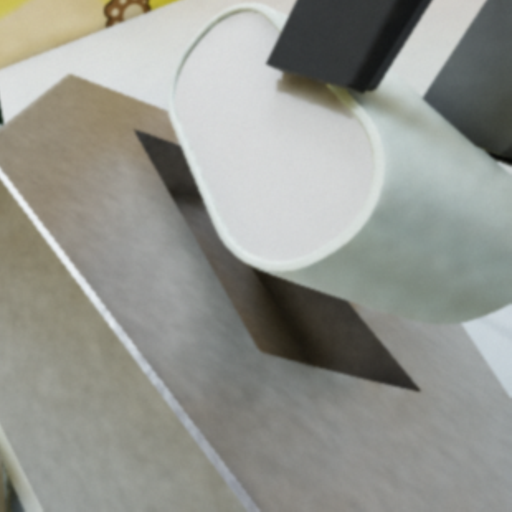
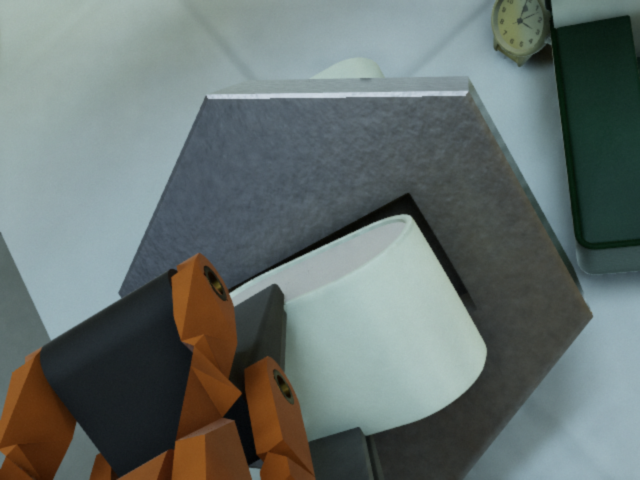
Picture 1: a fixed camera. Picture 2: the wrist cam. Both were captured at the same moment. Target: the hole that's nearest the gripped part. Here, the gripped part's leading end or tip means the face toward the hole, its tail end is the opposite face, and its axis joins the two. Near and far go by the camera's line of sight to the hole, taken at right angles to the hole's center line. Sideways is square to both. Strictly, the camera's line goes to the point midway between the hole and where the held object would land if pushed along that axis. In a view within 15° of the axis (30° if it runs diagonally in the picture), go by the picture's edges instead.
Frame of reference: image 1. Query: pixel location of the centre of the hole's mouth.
(245, 231)

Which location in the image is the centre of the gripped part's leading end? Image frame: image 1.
(251, 193)

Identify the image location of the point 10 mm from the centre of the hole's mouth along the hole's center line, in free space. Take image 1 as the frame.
(270, 204)

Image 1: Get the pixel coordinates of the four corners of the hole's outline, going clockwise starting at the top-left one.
(132, 128), (237, 166), (423, 394), (260, 353)

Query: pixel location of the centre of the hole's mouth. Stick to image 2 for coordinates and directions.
(338, 304)

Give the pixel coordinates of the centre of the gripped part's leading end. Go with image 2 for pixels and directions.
(349, 306)

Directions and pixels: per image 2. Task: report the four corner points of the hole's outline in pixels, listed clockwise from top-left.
(208, 299), (409, 191), (479, 310), (277, 401)

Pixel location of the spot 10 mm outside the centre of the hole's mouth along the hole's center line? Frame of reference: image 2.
(332, 318)

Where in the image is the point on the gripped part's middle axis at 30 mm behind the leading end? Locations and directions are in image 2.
(318, 360)

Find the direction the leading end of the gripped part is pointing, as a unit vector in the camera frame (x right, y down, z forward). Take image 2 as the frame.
[0.32, -0.40, 0.86]

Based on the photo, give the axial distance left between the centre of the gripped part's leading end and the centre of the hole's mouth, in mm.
8.2 mm

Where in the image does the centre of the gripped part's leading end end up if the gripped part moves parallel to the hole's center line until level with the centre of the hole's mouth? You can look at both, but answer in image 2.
(353, 295)

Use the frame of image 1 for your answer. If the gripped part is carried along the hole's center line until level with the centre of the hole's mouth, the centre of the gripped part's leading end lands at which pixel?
(232, 214)

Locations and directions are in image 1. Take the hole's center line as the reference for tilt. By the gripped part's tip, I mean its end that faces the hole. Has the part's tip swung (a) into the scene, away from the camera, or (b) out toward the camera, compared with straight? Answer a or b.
a

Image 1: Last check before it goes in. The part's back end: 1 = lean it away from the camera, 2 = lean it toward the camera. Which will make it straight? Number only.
1

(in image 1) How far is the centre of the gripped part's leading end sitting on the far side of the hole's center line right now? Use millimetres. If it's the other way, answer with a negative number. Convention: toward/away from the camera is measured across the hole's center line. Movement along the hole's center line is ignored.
3.7

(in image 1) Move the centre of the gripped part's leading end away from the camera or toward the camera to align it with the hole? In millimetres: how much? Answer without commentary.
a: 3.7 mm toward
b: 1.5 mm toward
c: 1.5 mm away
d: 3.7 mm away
a

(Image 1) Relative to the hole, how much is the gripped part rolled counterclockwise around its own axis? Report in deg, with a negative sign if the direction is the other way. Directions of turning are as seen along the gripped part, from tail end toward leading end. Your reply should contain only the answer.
-1

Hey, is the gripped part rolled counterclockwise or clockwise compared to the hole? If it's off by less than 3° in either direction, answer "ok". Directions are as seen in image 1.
ok
